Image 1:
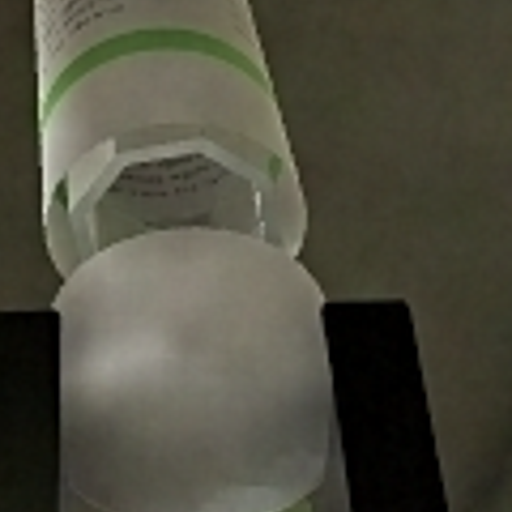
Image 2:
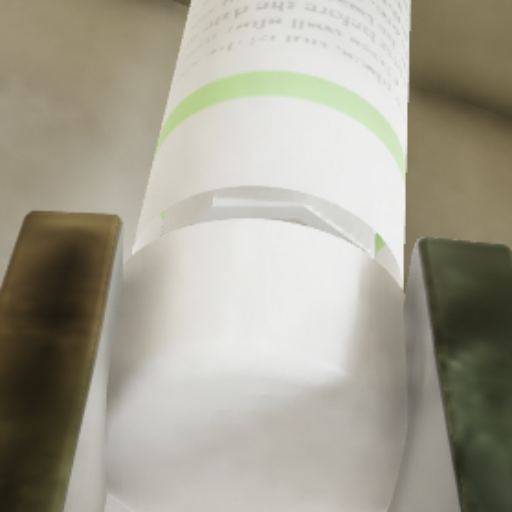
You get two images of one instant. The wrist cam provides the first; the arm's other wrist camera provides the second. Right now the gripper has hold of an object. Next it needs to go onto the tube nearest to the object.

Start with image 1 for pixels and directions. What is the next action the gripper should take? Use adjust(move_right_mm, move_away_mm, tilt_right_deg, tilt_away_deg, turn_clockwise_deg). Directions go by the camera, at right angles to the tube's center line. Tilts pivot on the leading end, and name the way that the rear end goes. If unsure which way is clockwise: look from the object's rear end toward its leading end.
adjust(0.2, -4.4, 2, 0, 0)
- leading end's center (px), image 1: [188, 332]
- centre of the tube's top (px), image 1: [176, 229]
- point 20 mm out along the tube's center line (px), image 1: [198, 382]
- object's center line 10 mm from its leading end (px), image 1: [196, 414]
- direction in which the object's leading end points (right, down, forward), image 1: [-0.07, -0.71, 0.70]
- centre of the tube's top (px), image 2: [265, 285]
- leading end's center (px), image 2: [258, 327]
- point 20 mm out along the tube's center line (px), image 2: [245, 469]
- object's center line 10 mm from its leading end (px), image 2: [251, 424]
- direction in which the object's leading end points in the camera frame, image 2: [0.04, -0.70, 0.71]
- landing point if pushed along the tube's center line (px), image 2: [267, 248]
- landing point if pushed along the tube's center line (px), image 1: [179, 266]
